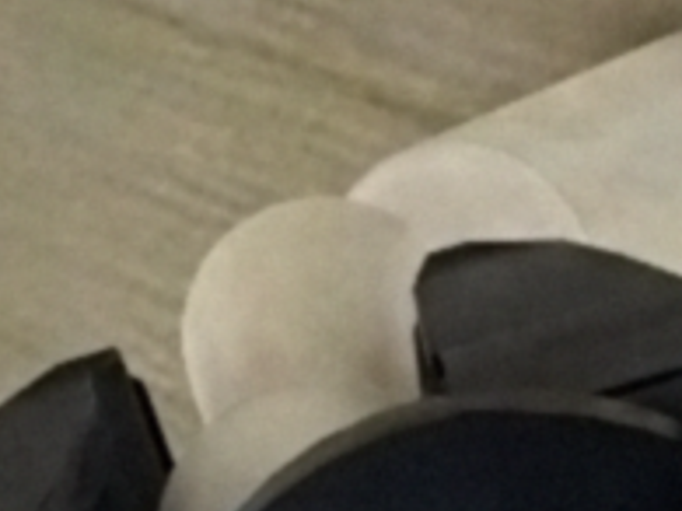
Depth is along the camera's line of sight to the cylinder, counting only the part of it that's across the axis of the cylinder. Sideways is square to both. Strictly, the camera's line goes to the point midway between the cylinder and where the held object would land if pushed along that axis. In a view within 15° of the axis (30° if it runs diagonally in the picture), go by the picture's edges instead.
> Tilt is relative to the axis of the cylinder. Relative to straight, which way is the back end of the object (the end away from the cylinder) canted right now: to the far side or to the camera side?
Camera side

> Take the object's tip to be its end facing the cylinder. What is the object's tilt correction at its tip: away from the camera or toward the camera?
The tip needs 23° toward the camera.

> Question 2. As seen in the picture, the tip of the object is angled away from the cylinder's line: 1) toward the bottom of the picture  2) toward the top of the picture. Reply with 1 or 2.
2

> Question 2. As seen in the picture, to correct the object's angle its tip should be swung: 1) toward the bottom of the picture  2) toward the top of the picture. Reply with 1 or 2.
1

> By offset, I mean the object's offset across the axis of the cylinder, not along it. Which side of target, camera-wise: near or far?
Near.

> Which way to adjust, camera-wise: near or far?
Far.

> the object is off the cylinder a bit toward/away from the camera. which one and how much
toward, 2 mm

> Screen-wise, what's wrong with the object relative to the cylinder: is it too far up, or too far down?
It's too far up on the screen.
